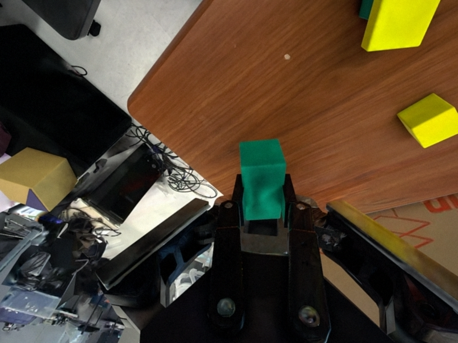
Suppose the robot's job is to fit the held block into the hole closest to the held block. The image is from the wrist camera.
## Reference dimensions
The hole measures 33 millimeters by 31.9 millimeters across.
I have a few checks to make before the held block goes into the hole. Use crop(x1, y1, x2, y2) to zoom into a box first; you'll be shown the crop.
crop(170, 130, 330, 290)
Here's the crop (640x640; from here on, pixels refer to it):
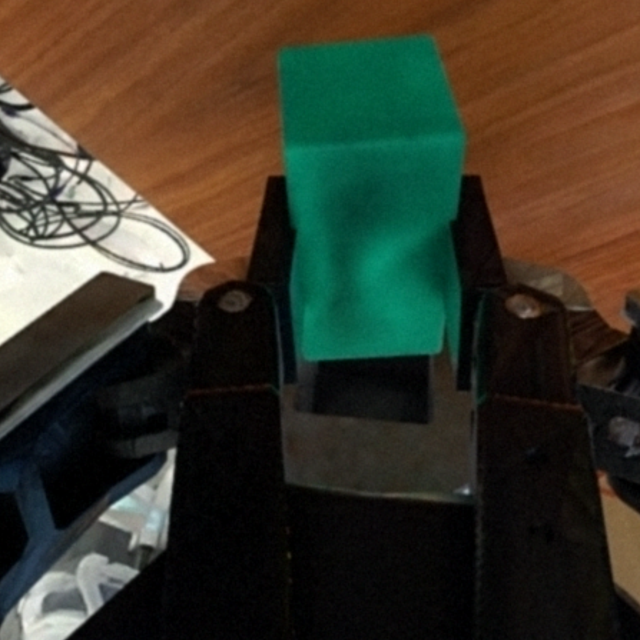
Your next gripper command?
Twist the held block 10 deg clockwise, as seen from its rear end. Then slide it straight in.
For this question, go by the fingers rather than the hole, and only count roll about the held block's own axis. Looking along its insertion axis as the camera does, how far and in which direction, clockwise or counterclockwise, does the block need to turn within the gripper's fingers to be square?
It needs to turn 6° clockwise in the fingers.
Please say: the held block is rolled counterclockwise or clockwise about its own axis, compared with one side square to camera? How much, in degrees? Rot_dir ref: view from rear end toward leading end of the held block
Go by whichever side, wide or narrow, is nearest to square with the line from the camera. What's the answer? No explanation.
6 deg counterclockwise
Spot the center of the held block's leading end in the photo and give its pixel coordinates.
[364, 302]
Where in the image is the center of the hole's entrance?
[365, 356]
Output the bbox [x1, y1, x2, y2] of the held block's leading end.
[296, 247, 442, 363]
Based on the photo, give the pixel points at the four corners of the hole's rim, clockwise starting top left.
[307, 297], [433, 305], [434, 425], [292, 412]
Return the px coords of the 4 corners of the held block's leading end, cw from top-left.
[296, 255], [418, 247], [442, 355], [303, 363]
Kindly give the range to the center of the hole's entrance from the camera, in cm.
19.4 cm
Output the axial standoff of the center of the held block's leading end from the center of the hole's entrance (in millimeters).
21.9
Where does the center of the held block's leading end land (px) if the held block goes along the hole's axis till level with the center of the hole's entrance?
[366, 357]
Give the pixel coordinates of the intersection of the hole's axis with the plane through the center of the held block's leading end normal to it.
[364, 301]
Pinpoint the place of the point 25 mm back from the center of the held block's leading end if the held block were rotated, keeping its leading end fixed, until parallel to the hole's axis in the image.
[361, 226]
